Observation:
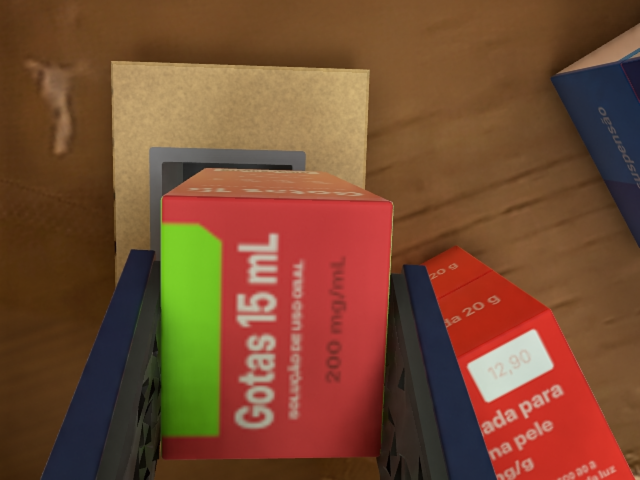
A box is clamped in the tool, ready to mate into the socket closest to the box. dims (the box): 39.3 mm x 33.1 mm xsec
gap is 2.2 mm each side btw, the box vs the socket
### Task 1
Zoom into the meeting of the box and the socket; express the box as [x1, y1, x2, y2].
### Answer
[160, 70, 500, 410]
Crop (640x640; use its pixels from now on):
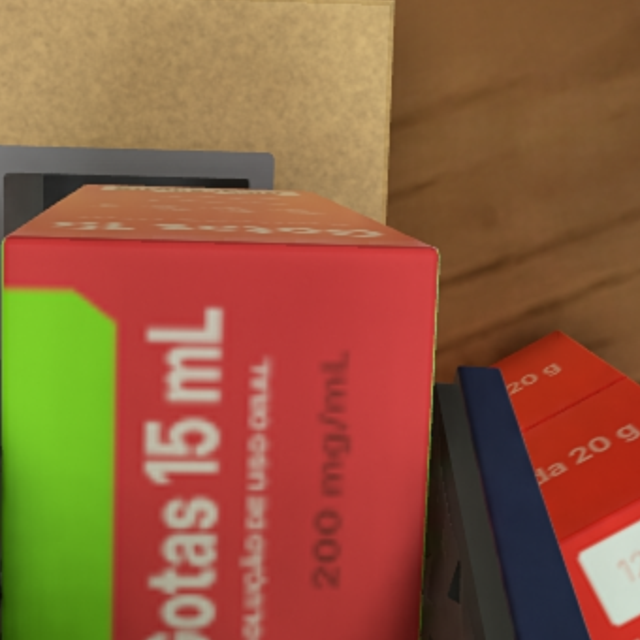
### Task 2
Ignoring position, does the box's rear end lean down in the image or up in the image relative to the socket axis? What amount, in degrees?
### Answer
up, 1 degree
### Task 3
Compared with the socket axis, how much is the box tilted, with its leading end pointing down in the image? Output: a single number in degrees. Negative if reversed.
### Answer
1
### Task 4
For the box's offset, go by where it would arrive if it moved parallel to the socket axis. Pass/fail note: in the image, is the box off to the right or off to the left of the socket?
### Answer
Off to the right
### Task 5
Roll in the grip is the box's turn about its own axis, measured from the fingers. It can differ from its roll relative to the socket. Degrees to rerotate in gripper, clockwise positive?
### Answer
+2°
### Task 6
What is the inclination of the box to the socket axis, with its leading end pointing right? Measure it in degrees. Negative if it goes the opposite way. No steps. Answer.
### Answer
-3
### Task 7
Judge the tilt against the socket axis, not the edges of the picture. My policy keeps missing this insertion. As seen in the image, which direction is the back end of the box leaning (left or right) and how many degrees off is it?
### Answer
Right, 3 degrees
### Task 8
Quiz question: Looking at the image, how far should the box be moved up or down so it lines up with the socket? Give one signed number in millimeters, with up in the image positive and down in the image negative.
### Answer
-1.1 mm
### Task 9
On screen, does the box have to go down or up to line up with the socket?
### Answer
Down
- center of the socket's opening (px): (126, 317)
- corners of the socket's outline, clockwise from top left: (3, 172), (250, 179), (244, 456), (5, 452)
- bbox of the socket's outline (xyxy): [3, 172, 250, 456]
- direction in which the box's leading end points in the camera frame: [-0.10, -0.15, 0.98]
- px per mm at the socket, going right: 6.5
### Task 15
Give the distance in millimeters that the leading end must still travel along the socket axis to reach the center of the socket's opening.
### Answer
Unclear when looking along the axis: probably 8 to 29 mm. A look from the side would settle it.
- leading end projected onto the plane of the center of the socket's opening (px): (199, 309)
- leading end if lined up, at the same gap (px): (118, 331)
